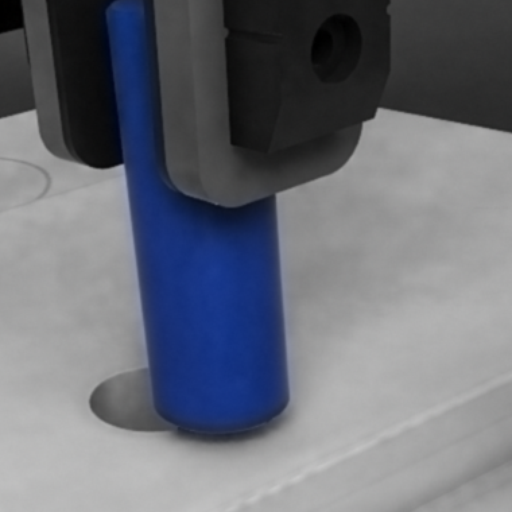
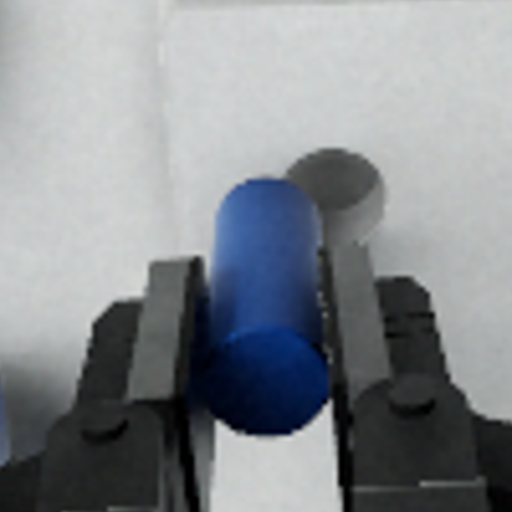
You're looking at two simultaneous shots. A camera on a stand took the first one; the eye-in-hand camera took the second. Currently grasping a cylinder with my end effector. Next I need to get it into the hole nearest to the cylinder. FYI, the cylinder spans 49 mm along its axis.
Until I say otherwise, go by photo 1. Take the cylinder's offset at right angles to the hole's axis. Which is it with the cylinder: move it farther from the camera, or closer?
Move it farther from the camera, 6.8 mm.
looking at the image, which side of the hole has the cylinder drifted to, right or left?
right
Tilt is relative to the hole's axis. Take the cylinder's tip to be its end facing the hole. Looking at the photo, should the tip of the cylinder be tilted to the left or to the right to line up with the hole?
To the left.
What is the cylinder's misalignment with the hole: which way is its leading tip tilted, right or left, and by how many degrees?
Right, 1.7 degrees
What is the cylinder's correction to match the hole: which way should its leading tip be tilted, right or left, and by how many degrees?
Left, 1.7 degrees
